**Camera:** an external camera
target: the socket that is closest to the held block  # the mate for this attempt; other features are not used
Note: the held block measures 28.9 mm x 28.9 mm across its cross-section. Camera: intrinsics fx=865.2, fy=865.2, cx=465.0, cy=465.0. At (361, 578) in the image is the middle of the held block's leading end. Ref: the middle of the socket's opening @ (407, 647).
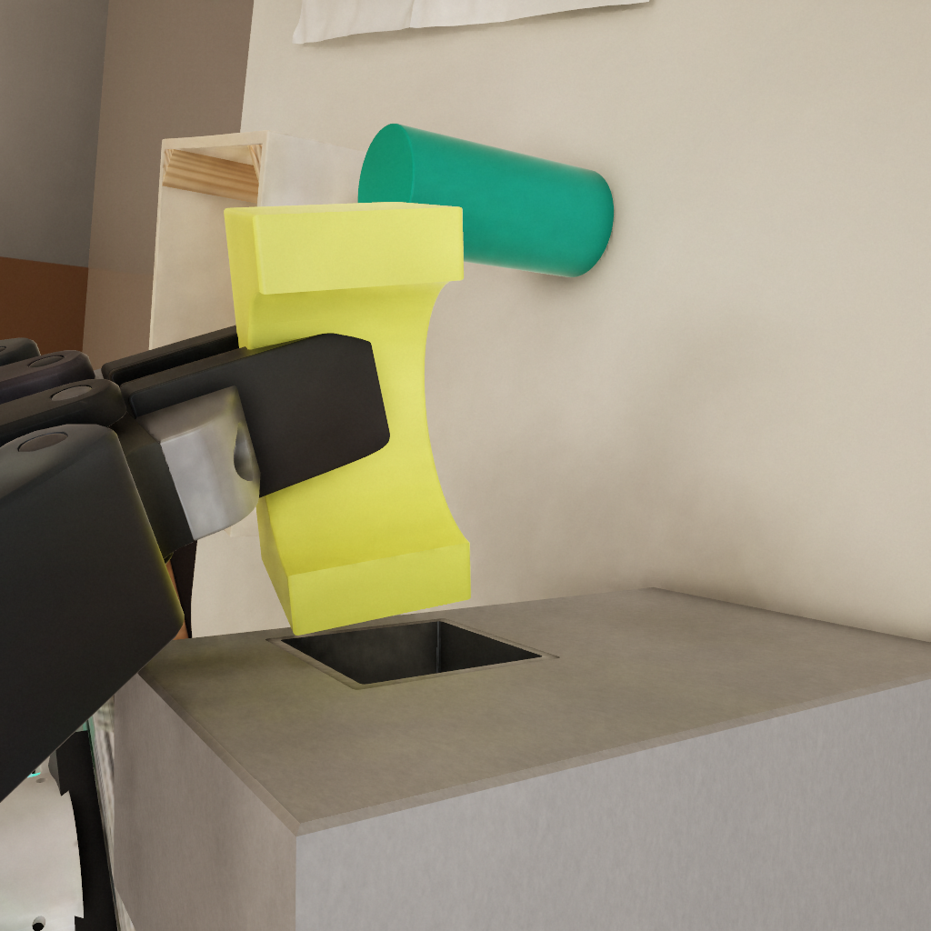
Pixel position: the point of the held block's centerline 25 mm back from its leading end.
(351, 437)
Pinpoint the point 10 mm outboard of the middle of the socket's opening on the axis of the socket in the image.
(408, 588)
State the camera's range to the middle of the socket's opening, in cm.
14.9 cm
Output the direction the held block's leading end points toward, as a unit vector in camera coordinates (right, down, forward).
[0.02, 0.95, 0.32]
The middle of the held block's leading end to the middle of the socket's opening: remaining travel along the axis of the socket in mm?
11.4 mm
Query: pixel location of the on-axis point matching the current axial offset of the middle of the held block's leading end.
(408, 580)
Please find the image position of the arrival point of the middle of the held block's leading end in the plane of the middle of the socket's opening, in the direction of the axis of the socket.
(360, 645)
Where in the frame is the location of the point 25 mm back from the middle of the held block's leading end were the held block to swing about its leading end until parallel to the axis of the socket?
(362, 431)
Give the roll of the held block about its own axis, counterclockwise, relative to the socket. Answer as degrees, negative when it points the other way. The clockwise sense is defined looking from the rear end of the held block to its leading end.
-11
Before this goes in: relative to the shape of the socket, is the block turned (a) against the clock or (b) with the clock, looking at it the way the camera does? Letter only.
b
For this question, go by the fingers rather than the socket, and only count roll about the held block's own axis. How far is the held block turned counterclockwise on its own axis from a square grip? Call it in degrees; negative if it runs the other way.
-11
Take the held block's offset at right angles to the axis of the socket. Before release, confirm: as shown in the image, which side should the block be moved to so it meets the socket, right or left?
Right
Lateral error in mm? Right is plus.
-7.9 mm
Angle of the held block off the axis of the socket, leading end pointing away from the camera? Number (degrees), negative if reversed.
17
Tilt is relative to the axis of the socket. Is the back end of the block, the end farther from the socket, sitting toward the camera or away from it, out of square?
Toward the camera
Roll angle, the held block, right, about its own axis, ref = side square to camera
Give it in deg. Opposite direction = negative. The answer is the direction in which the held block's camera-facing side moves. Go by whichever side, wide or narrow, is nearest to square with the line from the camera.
14
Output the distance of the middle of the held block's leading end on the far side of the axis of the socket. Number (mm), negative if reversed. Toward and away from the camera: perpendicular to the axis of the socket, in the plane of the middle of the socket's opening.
1.9
